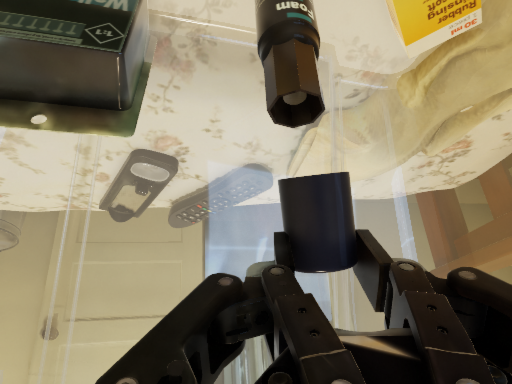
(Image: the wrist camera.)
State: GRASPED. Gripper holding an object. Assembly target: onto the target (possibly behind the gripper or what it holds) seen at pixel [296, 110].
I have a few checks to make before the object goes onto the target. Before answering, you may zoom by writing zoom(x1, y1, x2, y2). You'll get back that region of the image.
zoom(190, 60, 470, 340)
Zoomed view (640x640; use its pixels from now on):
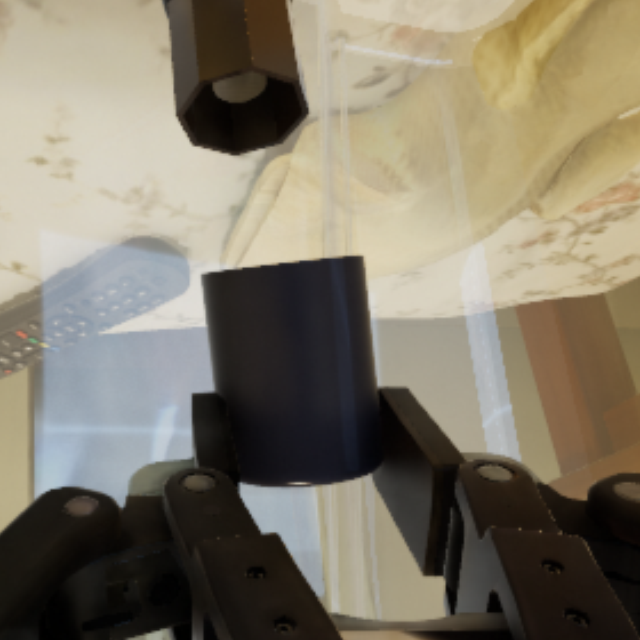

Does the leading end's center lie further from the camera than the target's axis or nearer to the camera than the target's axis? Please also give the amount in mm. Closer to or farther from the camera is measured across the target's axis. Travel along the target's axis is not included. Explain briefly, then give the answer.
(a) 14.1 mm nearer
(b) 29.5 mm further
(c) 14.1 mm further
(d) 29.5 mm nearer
Leading end at (280, 264), target at (243, 114)
Gap along the axis ≈ 30.2 mm
Pushed straight on, it lands at (264, 150)
Its miss has a component of 39.5 px further from the camera
Scale that way ≈ 2.8 px/mm
Offset = 39.5 / 2.8 = 14.1 mm
So: c

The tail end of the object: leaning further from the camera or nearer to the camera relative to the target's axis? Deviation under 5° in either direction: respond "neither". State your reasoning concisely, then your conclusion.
If it were straight, the object would be seen about 62° from end-on
It's seen about 89° from end-on
Its tail end leans 89 - 62 = 27° further from the camera, so its leading end points nearer to the camera
So: further

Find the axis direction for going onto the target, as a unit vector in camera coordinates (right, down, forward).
[-0.05, -0.89, 0.45]

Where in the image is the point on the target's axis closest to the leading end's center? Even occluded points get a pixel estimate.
(258, 233)
